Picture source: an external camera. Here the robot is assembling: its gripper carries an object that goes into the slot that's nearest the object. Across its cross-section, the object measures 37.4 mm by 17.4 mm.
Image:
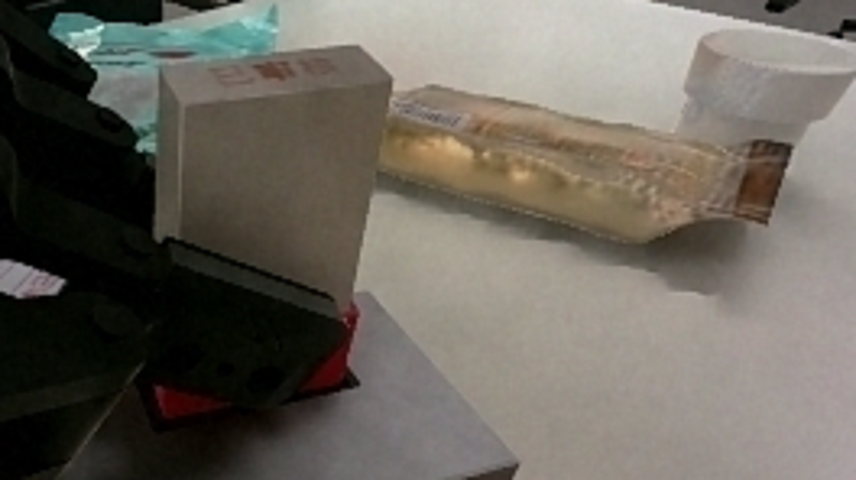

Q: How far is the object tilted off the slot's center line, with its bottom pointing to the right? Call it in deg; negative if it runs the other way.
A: -2
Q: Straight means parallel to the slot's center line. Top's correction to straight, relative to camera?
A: 6° away from the camera.
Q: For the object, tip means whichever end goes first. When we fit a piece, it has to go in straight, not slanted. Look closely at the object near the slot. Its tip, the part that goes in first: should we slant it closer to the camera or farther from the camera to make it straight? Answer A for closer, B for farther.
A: A
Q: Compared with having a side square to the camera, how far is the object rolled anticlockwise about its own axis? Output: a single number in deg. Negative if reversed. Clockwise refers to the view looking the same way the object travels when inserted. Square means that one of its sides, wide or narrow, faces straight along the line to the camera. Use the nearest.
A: 24
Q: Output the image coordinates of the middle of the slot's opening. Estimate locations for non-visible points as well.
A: (242, 373)
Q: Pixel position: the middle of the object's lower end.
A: (241, 369)
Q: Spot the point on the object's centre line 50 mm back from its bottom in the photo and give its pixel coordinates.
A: (266, 152)
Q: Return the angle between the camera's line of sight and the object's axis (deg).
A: 43°
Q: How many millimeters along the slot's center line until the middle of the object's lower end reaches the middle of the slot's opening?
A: 1 mm
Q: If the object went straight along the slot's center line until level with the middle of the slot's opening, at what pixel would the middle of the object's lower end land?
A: (241, 374)
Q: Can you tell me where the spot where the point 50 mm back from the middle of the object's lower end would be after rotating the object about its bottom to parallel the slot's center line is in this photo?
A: (257, 138)
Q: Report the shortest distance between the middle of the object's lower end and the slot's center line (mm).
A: 0 mm
